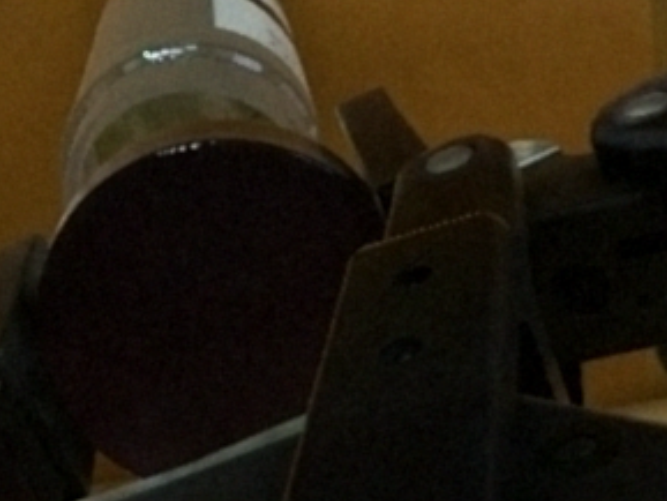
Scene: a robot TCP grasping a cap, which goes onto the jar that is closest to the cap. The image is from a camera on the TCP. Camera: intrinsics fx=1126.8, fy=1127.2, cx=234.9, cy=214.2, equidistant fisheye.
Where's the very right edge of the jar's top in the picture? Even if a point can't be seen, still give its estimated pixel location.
(324, 198)
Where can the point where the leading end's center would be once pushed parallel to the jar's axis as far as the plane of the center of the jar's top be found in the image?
(220, 197)
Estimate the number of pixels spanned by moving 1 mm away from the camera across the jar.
6.2
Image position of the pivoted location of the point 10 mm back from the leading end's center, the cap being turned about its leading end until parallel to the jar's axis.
(228, 336)
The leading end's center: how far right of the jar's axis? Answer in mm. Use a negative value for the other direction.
4.1
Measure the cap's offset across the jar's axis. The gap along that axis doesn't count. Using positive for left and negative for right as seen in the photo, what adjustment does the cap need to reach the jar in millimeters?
+4.1 mm
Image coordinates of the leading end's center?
(226, 295)
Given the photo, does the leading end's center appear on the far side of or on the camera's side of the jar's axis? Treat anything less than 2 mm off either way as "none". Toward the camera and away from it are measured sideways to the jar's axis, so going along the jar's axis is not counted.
none
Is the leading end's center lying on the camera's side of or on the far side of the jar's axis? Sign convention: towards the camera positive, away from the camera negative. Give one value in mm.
0.6
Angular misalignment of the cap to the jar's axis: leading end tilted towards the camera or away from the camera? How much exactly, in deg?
9 degrees away
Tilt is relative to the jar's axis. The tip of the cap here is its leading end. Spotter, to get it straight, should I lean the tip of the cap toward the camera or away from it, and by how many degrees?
Toward the camera, 9°
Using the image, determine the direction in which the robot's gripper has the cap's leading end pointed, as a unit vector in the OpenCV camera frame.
[-0.01, -0.27, 0.96]
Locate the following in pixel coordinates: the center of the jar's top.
(192, 202)
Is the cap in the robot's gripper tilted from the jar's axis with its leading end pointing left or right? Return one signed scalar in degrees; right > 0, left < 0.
1
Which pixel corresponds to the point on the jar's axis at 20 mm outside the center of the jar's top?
(192, 263)
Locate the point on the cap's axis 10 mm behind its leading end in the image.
(225, 324)
